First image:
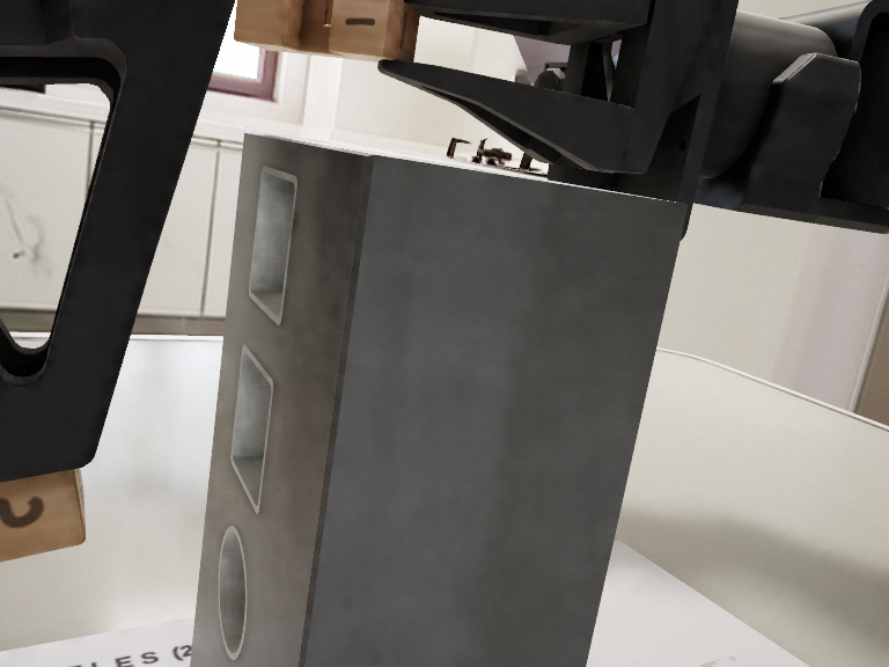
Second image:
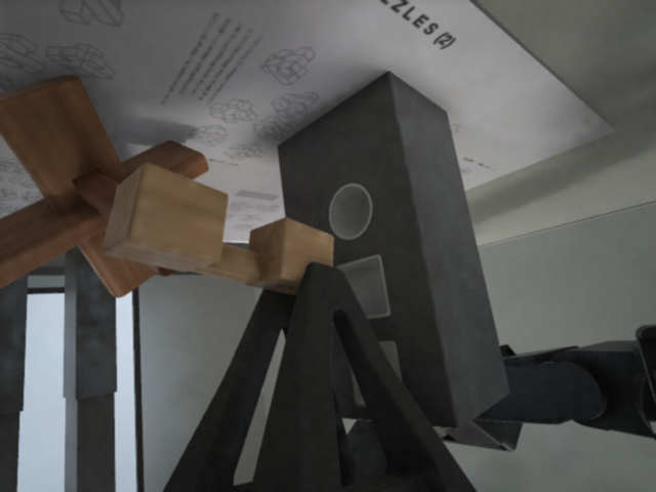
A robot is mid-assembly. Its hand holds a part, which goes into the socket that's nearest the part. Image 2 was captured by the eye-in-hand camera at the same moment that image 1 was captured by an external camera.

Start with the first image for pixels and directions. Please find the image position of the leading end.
[77, 467]

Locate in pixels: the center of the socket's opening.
[250, 425]

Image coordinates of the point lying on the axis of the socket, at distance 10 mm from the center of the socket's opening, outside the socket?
[191, 425]

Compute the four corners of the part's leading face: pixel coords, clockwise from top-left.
[68, 394], [84, 490], [87, 546], [68, 440]

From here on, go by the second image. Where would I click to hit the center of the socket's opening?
[361, 289]

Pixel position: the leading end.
[314, 266]

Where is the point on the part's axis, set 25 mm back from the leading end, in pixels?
[254, 248]

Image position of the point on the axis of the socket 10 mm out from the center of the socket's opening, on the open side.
[345, 289]

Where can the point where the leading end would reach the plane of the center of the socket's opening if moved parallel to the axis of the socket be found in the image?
[363, 267]

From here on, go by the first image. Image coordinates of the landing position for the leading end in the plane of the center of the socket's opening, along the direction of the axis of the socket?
[242, 462]

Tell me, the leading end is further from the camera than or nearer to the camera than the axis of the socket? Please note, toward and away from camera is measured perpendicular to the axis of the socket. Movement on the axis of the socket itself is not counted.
Further

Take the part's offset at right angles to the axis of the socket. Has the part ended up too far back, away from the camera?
Yes

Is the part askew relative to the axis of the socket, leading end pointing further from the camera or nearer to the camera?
Nearer

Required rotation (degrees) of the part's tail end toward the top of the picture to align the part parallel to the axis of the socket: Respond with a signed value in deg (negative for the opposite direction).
+9.9

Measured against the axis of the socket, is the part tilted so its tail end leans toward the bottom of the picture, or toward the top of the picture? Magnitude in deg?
9.9° down
